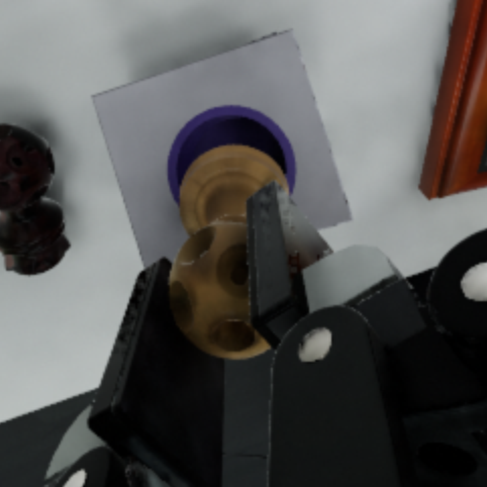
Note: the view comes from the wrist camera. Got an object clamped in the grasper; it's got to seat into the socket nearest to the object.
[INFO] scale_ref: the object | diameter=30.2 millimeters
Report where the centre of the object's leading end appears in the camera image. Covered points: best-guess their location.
(234, 195)
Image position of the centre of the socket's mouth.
(230, 170)
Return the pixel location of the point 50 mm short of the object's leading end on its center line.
(227, 306)
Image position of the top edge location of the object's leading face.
(234, 143)
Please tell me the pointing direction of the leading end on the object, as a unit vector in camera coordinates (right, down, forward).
[0.00, -0.29, 0.96]
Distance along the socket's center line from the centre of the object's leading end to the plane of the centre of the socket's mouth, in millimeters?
Hard to tell from nearly end-on: roughly 0 to 8 mm. A side view would help.
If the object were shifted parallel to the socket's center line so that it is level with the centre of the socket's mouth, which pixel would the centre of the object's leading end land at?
(237, 192)
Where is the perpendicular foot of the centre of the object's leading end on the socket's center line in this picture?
(228, 171)
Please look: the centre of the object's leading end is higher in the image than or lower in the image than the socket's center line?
lower
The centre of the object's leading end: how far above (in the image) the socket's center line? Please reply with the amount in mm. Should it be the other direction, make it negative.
-6.5
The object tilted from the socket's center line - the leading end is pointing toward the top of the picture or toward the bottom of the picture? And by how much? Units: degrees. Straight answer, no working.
up, 16°
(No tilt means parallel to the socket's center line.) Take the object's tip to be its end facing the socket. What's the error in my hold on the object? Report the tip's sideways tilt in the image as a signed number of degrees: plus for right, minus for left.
-5°
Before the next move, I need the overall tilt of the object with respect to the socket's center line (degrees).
17°
